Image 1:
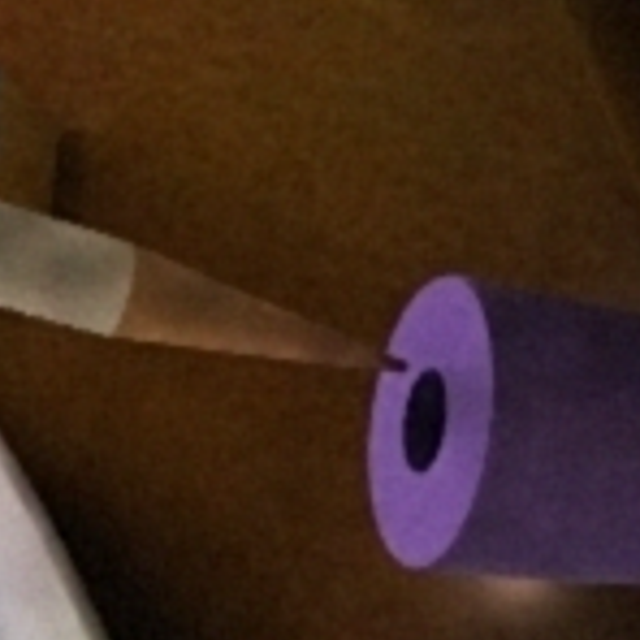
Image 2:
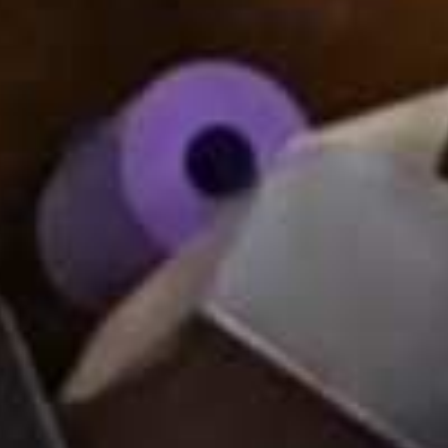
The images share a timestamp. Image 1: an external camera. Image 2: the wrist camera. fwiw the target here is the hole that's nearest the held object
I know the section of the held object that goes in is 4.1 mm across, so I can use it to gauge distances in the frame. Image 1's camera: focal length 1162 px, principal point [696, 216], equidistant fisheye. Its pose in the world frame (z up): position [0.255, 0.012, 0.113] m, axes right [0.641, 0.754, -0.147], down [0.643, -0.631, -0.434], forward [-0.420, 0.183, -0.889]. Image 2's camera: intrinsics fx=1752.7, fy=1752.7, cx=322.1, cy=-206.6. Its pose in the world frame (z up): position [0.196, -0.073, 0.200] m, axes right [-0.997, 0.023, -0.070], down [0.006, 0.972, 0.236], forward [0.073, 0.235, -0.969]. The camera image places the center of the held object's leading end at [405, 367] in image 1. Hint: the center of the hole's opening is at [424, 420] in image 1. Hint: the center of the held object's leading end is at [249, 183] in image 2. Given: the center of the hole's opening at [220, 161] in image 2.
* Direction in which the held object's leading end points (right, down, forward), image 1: [0.71, 0.29, 0.65]
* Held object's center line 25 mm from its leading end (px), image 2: [325, 164]
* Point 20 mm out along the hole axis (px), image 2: [285, 115]
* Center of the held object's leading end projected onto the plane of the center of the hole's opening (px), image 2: [243, 187]
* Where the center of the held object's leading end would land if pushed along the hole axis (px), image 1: [429, 371]
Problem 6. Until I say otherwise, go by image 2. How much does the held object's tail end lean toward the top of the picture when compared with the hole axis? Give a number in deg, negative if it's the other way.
-7
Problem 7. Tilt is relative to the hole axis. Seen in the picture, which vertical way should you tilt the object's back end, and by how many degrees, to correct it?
Up, 7°
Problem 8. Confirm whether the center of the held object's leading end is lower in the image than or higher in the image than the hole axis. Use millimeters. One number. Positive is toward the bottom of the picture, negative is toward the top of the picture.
2.4
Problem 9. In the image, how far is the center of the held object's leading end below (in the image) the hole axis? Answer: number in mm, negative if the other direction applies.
2.4
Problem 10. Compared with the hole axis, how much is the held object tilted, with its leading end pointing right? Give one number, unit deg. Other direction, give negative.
3
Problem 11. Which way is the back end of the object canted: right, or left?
It's canted left.
